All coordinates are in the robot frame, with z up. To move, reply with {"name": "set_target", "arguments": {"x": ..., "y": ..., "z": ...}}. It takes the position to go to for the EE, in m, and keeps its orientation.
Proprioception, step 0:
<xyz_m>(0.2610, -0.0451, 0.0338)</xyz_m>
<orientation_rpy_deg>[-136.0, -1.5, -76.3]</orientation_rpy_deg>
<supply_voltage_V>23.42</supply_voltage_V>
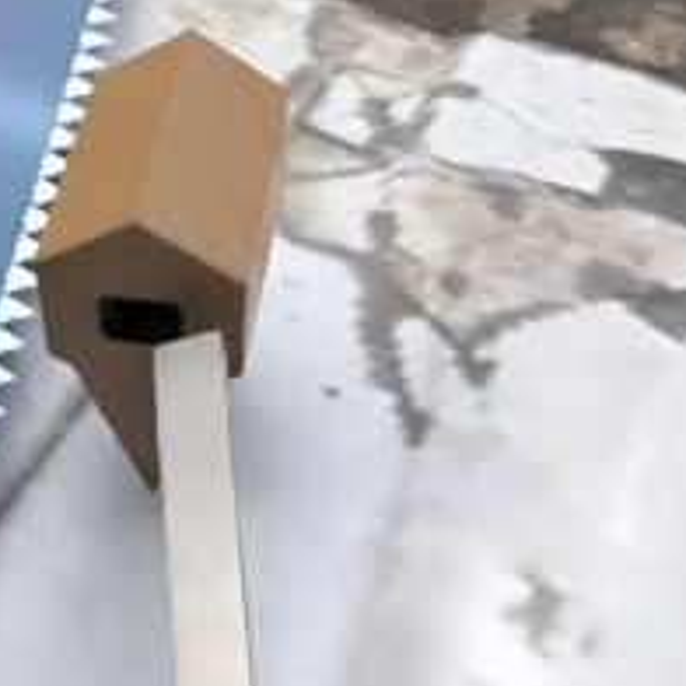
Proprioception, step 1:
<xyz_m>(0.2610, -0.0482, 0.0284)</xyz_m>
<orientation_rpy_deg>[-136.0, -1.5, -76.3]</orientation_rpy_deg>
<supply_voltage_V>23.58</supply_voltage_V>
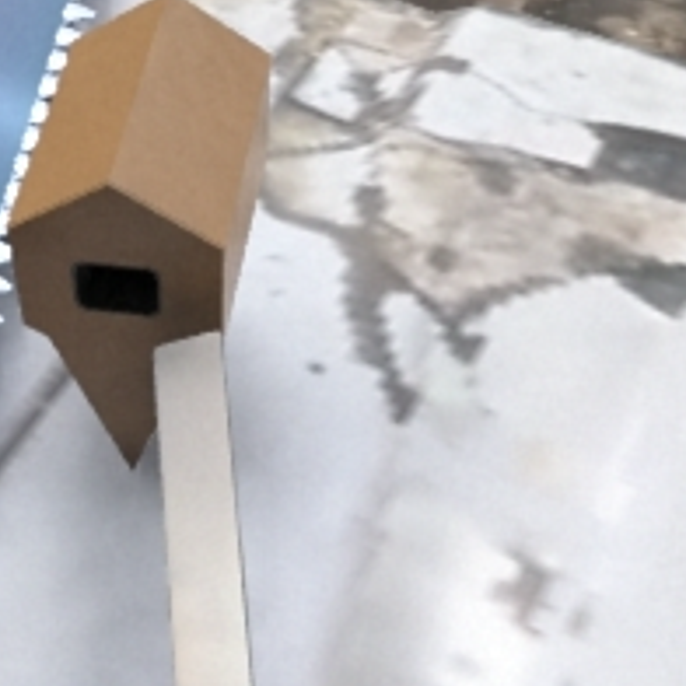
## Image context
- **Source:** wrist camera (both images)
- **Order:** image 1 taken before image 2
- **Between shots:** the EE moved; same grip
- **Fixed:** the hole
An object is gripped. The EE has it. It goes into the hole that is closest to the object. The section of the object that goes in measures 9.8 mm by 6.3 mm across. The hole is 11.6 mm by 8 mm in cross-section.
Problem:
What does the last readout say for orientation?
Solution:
[-136.0, -1.5, -76.3]
